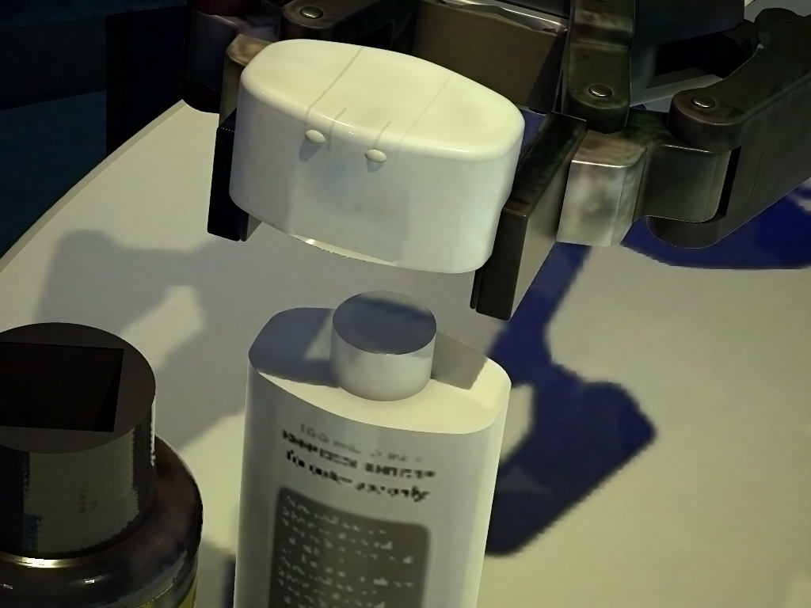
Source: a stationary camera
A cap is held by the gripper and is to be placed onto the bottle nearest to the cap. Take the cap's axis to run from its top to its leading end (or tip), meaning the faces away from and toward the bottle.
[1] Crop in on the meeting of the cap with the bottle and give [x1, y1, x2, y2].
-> [130, 70, 560, 500]
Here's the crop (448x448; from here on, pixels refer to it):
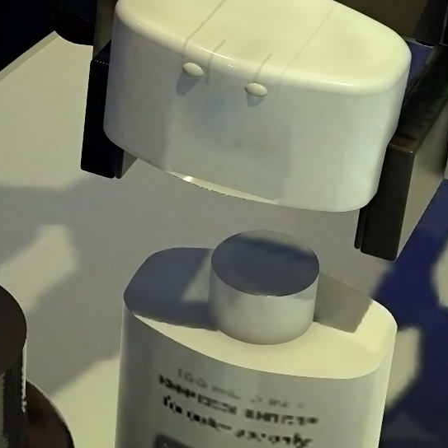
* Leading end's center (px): (245, 147)
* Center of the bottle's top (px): (265, 262)
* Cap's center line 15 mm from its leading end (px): (257, 67)
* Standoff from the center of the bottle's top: 21.1 mm
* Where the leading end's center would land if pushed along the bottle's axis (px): (235, 249)
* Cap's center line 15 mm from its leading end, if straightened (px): (252, 71)
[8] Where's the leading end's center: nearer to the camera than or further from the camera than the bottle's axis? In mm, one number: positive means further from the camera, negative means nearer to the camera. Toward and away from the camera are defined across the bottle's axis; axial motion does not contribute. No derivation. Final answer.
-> +2.6
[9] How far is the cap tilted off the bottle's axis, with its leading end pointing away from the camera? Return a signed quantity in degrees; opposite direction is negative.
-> -4
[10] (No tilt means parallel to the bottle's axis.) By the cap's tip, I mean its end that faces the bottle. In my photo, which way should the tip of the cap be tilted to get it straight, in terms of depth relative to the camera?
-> Away from the camera
